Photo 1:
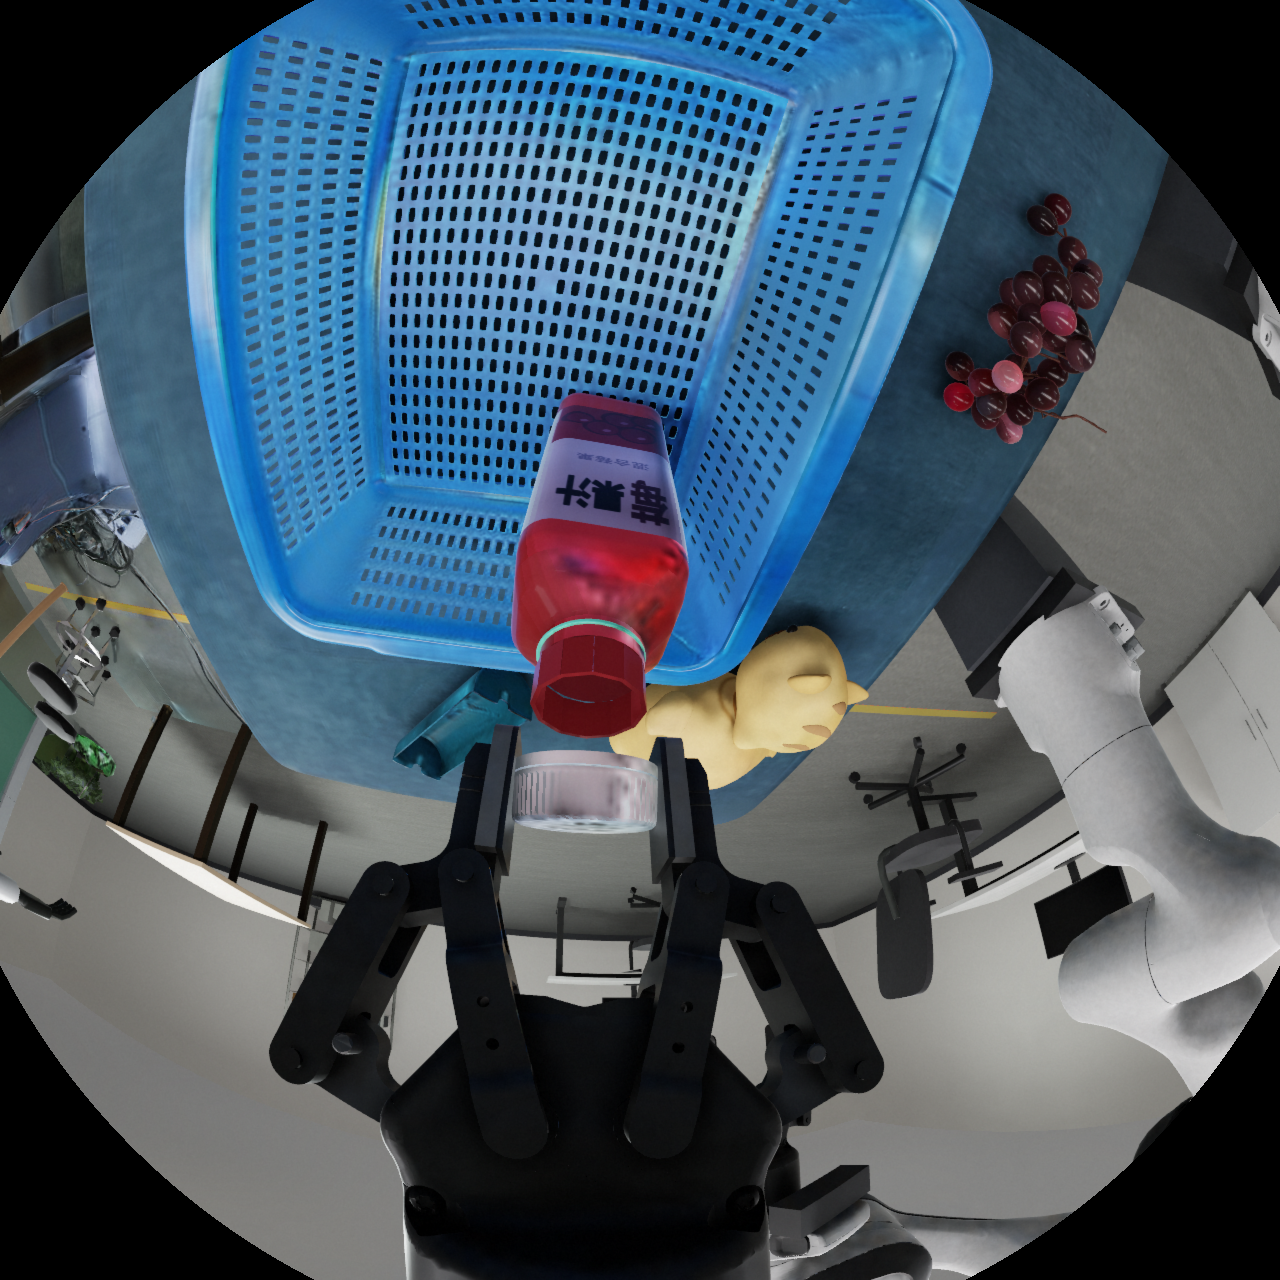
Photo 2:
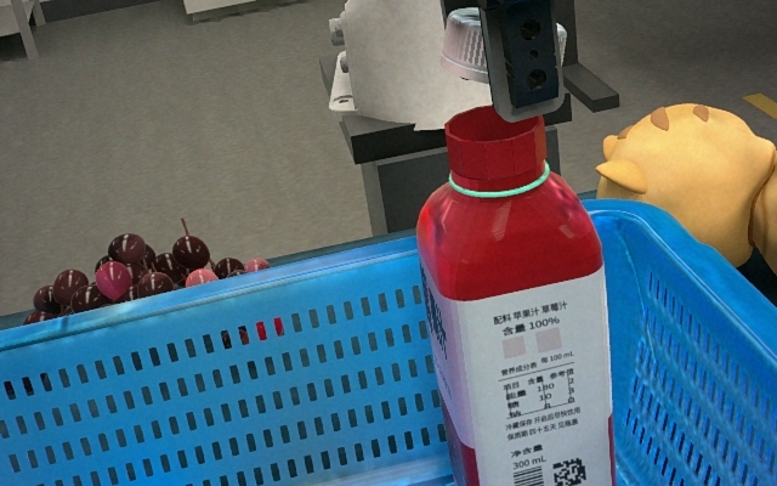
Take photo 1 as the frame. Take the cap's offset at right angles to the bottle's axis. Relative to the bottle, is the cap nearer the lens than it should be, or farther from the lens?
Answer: Farther

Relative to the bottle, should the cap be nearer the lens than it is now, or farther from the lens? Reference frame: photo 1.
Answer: Nearer

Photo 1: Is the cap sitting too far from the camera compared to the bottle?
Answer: Yes

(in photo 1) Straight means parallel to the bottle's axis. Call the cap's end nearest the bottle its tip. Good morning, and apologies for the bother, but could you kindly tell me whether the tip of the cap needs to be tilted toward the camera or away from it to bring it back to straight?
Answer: Away
